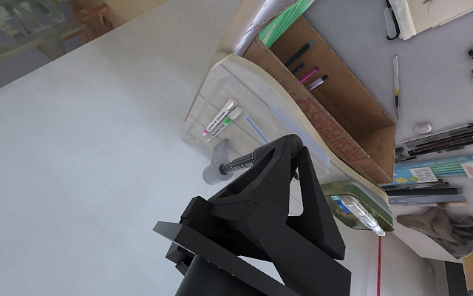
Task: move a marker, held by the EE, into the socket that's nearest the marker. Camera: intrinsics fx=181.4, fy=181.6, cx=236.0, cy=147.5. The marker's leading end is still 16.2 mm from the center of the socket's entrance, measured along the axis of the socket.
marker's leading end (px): (226, 168)
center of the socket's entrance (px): (223, 169)
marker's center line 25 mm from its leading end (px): (233, 165)
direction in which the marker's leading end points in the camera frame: [-0.43, 0.23, 0.87]
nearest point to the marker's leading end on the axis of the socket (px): (228, 167)
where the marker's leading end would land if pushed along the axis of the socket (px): (222, 170)
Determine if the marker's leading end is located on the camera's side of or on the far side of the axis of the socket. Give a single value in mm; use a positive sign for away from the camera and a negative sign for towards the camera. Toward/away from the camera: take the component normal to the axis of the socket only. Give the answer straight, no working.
-3.2
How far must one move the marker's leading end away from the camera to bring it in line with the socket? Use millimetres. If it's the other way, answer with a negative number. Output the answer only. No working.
3.2
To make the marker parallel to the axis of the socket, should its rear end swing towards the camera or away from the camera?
away
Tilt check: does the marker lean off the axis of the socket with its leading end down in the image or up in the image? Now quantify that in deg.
2° up
